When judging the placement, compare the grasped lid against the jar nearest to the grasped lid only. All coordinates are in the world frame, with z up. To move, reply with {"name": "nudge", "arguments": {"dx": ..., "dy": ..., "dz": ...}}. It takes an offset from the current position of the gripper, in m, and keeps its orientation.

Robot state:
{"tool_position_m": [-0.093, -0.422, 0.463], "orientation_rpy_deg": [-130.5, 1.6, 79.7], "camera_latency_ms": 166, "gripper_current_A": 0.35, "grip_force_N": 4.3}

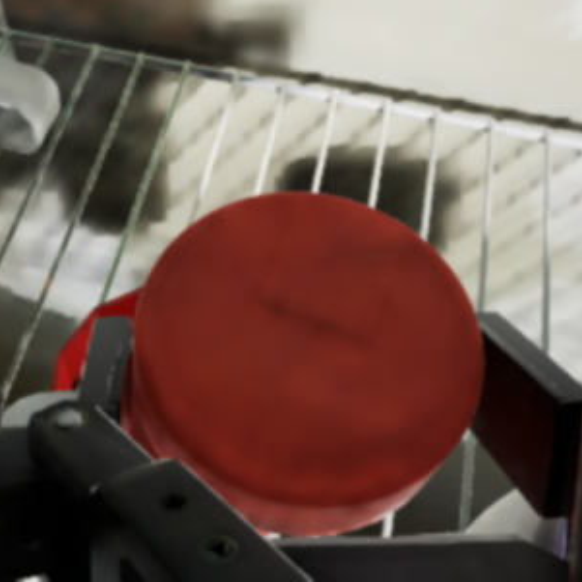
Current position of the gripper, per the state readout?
[-0.093, -0.422, 0.463]
